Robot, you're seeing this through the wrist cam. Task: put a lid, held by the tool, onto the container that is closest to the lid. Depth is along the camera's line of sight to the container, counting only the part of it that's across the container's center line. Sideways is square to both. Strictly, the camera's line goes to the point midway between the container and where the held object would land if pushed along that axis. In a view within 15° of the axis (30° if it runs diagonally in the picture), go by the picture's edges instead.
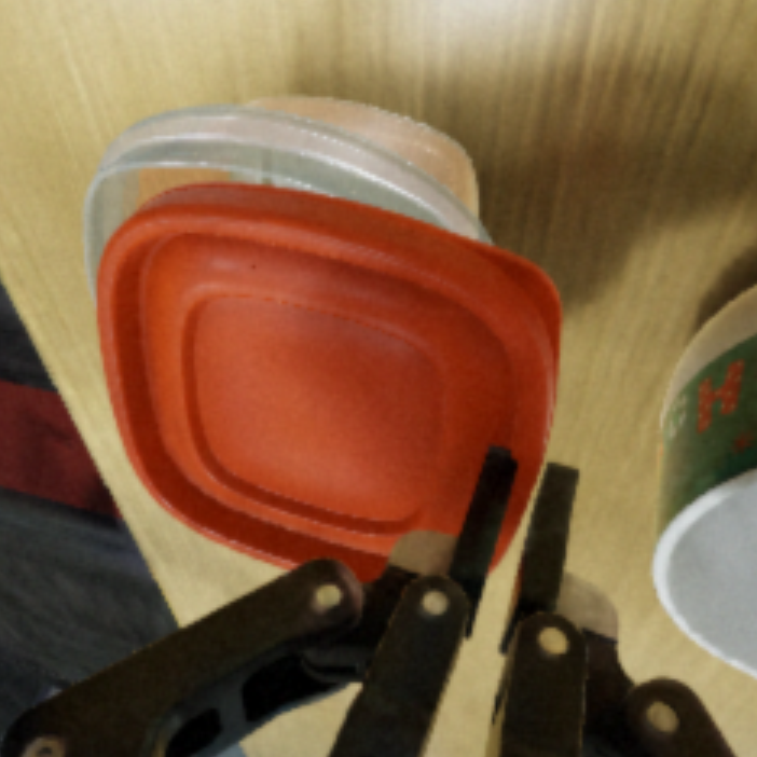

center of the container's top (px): [272, 353]
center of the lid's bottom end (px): [326, 400]
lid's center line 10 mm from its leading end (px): [312, 425]
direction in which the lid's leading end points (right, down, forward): [0.30, -0.54, 0.79]
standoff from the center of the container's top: 12 mm
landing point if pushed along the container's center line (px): [342, 368]
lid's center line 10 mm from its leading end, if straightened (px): [312, 430]
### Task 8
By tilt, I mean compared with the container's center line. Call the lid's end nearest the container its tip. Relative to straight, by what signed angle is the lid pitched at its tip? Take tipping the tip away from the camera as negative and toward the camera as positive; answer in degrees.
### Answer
-8.4°
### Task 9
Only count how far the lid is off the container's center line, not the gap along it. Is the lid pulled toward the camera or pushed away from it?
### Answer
pulled
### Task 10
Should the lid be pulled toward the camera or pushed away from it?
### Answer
pushed
